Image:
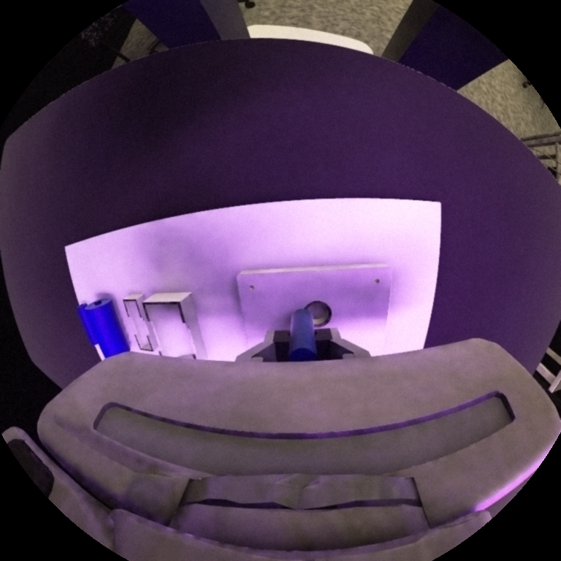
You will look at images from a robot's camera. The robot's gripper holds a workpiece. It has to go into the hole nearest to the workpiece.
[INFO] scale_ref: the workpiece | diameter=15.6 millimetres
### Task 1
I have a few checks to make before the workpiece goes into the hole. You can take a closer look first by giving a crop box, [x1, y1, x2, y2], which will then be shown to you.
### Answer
[260, 270, 360, 370]
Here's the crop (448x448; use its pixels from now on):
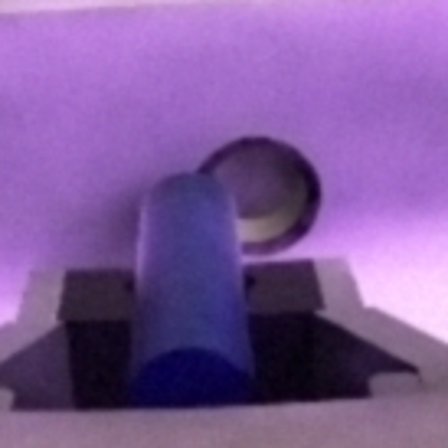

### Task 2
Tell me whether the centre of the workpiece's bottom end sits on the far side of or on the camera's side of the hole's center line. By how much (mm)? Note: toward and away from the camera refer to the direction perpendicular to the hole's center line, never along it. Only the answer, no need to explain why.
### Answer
1.4 mm to the far side
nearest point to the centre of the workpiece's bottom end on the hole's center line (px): (255, 199)
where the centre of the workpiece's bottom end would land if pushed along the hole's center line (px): (188, 212)
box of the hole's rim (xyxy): [202, 150, 306, 244]
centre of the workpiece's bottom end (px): (188, 213)
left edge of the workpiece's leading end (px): (141, 217)
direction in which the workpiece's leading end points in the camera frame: [0.08, -0.31, 0.95]
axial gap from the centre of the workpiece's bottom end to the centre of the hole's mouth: 0.5 mm
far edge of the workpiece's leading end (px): (192, 254)
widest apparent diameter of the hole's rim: 105 px
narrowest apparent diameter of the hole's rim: 92 px
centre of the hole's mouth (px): (254, 198)
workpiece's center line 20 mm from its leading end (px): (190, 277)
